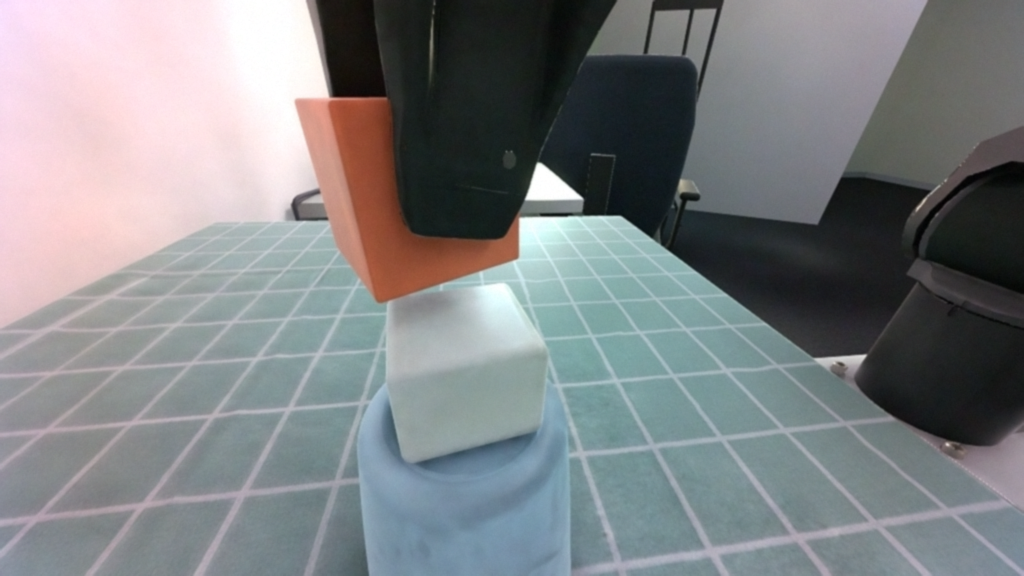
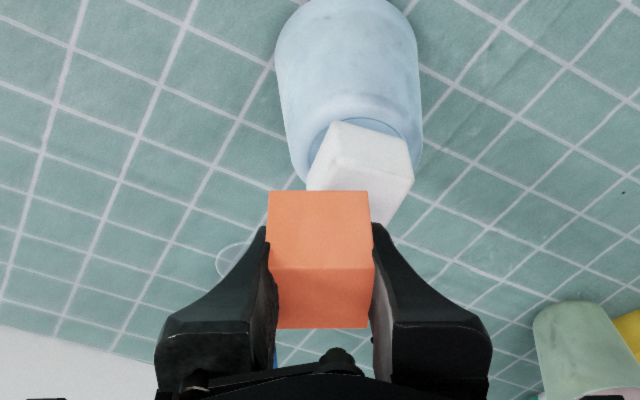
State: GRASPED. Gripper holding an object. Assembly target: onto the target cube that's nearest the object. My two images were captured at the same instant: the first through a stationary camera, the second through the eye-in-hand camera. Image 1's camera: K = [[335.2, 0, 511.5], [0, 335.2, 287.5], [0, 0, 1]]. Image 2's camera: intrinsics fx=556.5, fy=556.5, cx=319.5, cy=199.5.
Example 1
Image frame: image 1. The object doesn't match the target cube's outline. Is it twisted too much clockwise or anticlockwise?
anticlockwise
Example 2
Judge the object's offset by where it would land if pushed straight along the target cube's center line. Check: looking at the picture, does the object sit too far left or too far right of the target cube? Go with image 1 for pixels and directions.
Too far left
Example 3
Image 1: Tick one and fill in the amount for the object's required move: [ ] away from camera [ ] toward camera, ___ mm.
Toward camera, 15 mm
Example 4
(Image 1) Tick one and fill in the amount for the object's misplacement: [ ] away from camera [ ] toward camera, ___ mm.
Away from camera, 15 mm
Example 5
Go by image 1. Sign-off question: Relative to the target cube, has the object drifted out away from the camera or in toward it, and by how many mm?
Out away from the camera, 15 mm
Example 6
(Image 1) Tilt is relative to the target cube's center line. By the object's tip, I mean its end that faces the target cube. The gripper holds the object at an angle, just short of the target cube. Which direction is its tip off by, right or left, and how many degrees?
Right, 2 degrees
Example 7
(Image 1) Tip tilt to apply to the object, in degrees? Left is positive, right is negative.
+2°
